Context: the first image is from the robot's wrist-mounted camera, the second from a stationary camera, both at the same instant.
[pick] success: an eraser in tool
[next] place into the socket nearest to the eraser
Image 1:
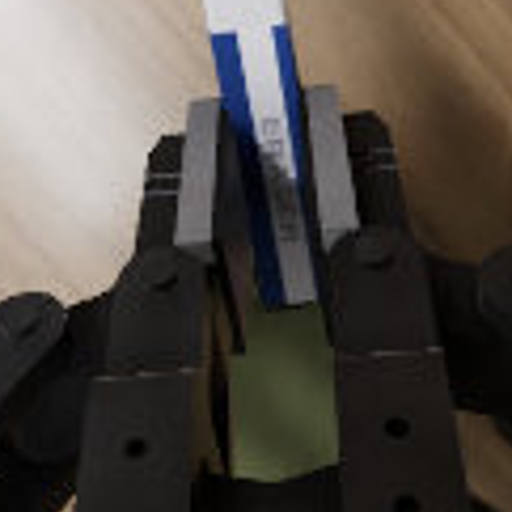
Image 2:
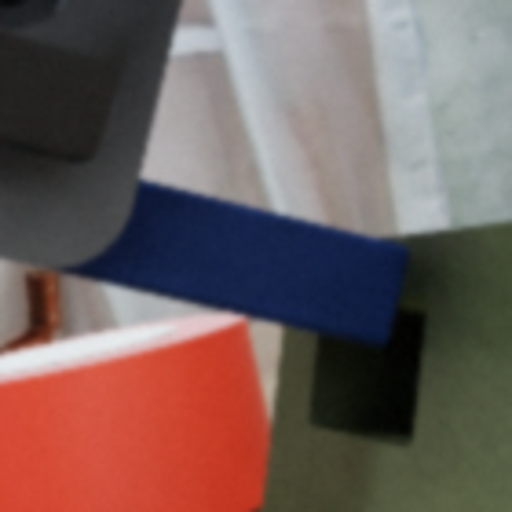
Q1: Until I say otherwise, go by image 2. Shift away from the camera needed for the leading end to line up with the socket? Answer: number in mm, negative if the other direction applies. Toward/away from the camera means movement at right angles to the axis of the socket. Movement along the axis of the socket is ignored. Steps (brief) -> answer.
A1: Image 2: leading end at (360, 292), socket at (362, 365)
Image 1: leading end at (296, 289), socket at (294, 274)
Let g be the gap along the axis, d the offset away from image 2's camera, and s the offset downward in image 2
s ≈ -5.3 mm
In image 2 it looks 0.8 mm out along the axis: 0.88 g + 0.47 d + 0.02 s = 0.8
In image 1 it looks -0.1 mm across the axis (right is positive): 1.0 d + 0.07 s = -0.1
Solving: g = 0.9 mm, d = 0.3 mm
Answer: -0.3

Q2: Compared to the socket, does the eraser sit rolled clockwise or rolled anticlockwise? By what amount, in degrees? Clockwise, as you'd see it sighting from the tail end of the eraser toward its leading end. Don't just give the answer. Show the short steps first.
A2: Across its leading end, its midline runs from (348, 340) to (371, 244)
Matched to the socket, that would run from (351, 340) to (369, 245)
So it's rolled about 5° clockwise
Answer: Clockwise, 5°

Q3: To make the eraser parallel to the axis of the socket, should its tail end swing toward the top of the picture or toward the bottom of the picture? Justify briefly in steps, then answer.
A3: Leading end at (360, 292)
10 mm back along its center line: (235, 262)
If it were straight, that would be at (233, 273)
The difference has a component of 11.3 px toward the top of the picture
At about 13.66 px/mm, that's 11.3 / 13.66 = 0.8 mm
Its tail end leans asin(0.8 / 10) = 5° that way, so its leading end points toward the bottom of the picture
Answer: Down

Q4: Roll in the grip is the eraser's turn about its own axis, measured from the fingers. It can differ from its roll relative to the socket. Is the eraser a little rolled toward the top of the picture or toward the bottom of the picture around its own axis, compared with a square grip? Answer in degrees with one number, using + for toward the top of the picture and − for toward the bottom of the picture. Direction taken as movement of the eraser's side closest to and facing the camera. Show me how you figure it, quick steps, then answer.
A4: Across its leading end, its midline runs from (348, 340) to (371, 244)
Square in the fingers, that would run from (349, 340) to (371, 244)
So it's rolled about 1° toward the bottom of the picture
Answer: -1
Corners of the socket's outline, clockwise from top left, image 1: (251, 262), (331, 250), (339, 285), (255, 298)
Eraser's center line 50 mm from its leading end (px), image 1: (255, 59)
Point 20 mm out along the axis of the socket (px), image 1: (278, 184)
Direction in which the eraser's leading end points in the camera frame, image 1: [0.18, 0.86, 0.47]
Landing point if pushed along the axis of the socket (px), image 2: (370, 294)
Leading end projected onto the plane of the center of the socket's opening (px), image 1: (297, 292)

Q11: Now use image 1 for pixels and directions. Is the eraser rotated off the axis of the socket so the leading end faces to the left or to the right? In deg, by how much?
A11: 0°
